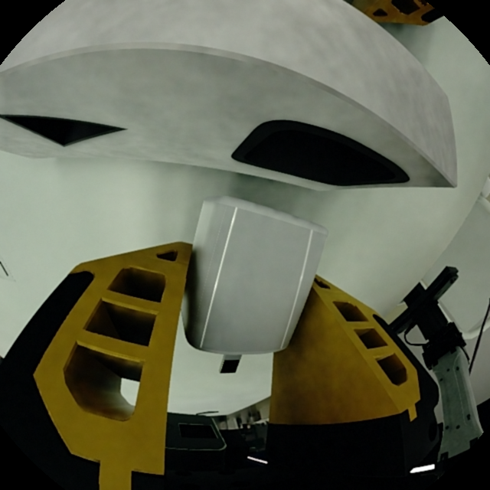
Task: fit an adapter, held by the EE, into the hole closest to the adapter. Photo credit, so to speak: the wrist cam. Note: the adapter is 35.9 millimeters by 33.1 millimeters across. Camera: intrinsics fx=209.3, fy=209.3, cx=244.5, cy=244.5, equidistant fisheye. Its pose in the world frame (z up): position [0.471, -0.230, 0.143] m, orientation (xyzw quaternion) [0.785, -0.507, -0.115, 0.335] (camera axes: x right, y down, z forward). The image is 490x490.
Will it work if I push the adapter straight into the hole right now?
No. Tilt the adapter's rear end 7° to the right, pivoting on its leading end. Roll it 5° anticlockwise, as seen from its rear end. Shift the adapter 14.5 mm to the right and 4.1 mm toward the viewer. Then slide it straight in.
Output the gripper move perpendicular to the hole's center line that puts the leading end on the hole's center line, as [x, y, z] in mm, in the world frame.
[7.4, -9.7, 8.9]
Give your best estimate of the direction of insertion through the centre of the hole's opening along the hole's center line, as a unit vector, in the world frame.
[0.84, 0.19, -0.50]
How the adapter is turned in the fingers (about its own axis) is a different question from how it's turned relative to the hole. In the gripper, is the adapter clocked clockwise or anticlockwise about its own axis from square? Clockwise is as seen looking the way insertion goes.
clockwise
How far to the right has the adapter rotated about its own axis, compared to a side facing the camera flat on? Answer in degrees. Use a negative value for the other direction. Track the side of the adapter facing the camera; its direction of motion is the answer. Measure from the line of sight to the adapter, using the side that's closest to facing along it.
25
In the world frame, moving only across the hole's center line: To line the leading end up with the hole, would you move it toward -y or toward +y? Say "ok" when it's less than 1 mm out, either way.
-y
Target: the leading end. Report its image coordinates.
(264, 209)
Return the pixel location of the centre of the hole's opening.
(318, 164)
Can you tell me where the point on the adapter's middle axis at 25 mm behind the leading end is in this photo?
(244, 282)
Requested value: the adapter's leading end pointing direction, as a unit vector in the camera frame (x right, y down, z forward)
[0.26, -0.95, -0.14]
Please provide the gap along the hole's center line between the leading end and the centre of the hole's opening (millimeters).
15.9
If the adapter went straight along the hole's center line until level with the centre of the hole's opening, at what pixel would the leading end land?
(271, 161)
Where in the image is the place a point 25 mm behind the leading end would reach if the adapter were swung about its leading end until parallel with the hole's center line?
(253, 284)
